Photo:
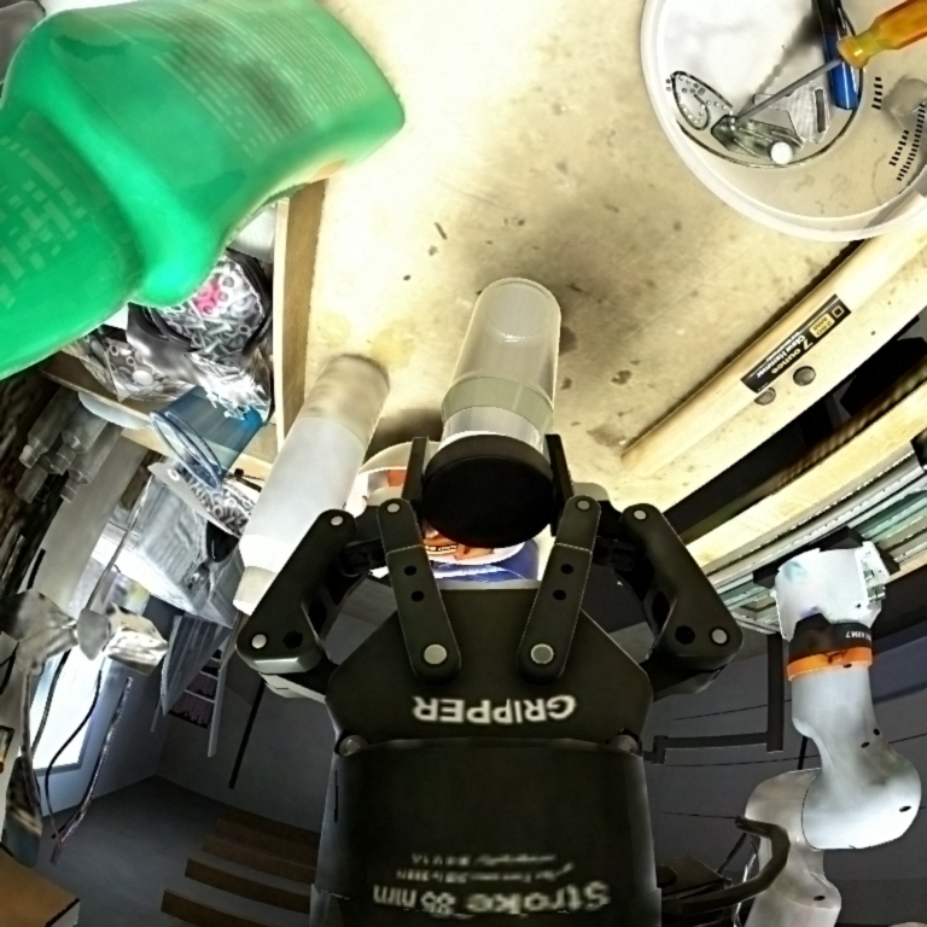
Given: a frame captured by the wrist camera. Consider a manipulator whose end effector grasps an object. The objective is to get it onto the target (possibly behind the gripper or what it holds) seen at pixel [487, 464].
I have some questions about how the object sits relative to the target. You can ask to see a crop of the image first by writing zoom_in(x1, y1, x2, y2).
zoom_in(360, 390, 580, 610)
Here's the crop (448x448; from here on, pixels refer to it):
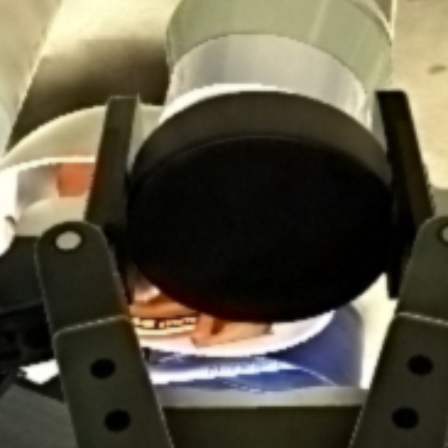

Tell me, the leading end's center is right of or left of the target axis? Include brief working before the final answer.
Leading end at (262, 195), target at (259, 151)
Gap along the axis ≈ 9.5 mm
Pushed straight on, it lands at (270, 154)
Its miss has a component of 11.6 px right
Scale that way ≈ 5.18 px/mm
Offset = 11.6 / 5.18 = 2.2 mm
Answer: right

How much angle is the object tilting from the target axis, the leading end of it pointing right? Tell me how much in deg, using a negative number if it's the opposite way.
-7

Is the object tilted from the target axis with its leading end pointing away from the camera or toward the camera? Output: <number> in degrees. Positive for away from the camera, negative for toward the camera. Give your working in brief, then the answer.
Leading end at (262, 195)
10 mm back along its center line: (261, 234)
If it were straight, that would be at (252, 241)
The difference has a component of 6.7 px toward the camera
At about 2.79 px/mm, that's 6.7 / 2.79 = 2.4 mm
Its back end leans asin(2.4 / 10) = 14° that way, so its leading end points away from the camera
Answer: 14
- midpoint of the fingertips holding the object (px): (260, 123)
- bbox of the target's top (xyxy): [158, 83, 363, 209]
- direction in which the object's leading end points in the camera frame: [0.06, -0.66, 0.75]
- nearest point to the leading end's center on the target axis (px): (250, 192)
